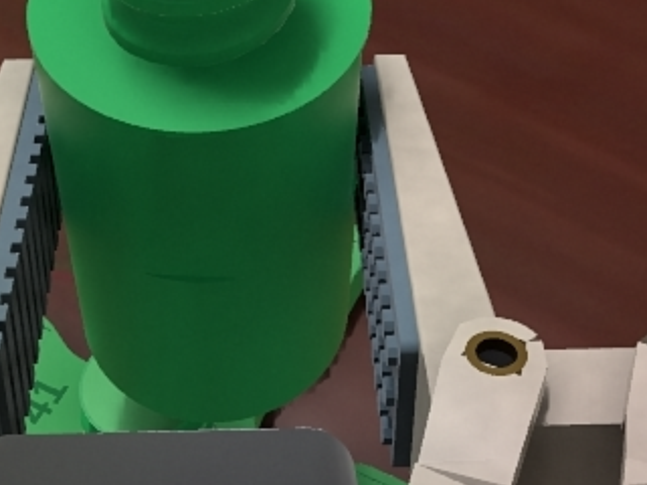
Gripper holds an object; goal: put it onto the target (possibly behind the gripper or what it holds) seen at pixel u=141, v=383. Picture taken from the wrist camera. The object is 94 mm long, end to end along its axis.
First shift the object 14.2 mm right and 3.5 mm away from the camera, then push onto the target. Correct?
Not yet. That move goes the wrong way. Shift the object 14.2 mm left and 3.5 mm away from the camera. Then slide it straight on.

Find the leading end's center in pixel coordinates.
(216, 302)

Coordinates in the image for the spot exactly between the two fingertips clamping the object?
(207, 120)

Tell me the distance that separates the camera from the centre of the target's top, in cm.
24.3 cm

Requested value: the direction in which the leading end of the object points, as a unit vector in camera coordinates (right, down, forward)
[-0.02, 0.68, 0.73]

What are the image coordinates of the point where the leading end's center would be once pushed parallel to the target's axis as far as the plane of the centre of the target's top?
(225, 386)
